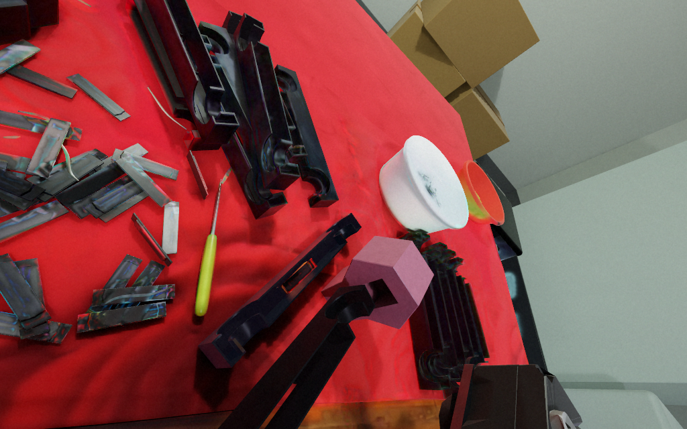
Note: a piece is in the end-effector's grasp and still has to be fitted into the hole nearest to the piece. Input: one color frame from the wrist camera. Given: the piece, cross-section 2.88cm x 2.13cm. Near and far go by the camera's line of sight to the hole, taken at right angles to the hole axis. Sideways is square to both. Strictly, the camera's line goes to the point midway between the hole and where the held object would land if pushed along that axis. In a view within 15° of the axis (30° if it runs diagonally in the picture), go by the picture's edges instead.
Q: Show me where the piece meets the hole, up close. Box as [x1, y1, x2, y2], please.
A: [280, 200, 440, 360]
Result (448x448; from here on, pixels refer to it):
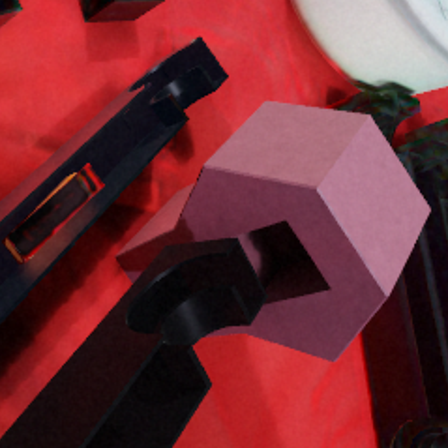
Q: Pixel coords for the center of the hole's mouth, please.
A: (269, 265)
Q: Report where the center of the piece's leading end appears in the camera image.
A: (215, 270)
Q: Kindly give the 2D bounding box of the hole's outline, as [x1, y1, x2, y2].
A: [211, 219, 331, 307]
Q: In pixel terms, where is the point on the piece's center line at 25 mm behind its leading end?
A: (173, 326)
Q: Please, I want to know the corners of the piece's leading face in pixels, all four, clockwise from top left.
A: (165, 245), (237, 236), (268, 296), (195, 301)
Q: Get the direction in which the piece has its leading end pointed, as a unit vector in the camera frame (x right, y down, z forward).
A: [0.51, -0.40, 0.76]
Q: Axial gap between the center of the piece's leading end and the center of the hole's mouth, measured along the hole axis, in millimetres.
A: 14.3 mm
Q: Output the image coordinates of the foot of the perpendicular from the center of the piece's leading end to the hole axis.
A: (248, 294)
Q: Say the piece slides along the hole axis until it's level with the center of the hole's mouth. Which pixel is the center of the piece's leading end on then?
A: (237, 242)
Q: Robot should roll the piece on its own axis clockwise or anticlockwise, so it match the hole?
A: anticlockwise
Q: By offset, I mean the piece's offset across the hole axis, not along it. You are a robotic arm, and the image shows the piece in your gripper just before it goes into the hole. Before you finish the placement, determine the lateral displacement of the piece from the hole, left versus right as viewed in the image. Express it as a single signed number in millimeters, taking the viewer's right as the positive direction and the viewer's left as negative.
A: -12.1 mm
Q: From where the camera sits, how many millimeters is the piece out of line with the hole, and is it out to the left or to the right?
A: 12.1 mm, to the left
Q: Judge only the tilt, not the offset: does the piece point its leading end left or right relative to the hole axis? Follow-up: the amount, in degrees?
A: 1.1° left
